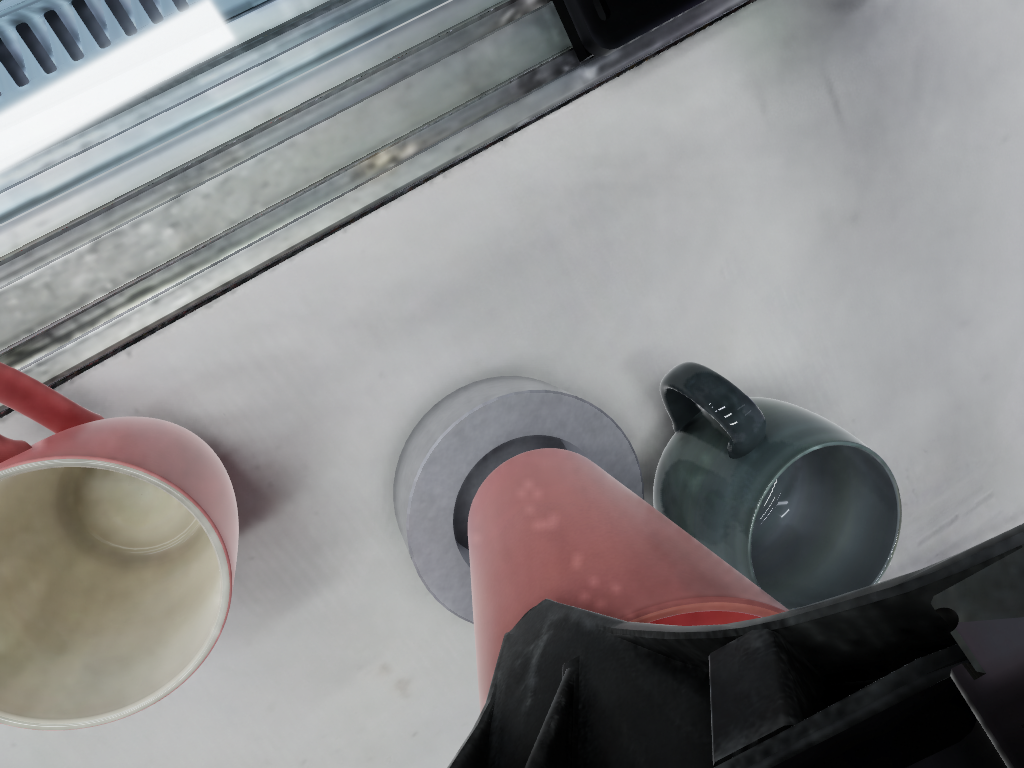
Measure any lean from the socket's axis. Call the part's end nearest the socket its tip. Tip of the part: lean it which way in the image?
Left
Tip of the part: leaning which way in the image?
Right
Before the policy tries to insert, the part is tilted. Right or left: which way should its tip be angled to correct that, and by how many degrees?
Left, 6 degrees
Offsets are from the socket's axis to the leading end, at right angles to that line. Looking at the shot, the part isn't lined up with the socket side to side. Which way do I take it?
Right
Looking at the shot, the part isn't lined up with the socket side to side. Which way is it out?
Left
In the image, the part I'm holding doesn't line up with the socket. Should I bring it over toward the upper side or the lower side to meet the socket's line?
lower
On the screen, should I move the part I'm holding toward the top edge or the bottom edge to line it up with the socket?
bottom
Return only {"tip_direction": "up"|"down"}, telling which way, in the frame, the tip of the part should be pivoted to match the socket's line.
{"tip_direction": "down"}
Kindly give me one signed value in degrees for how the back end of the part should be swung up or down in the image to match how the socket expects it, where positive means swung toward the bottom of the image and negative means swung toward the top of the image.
-6°
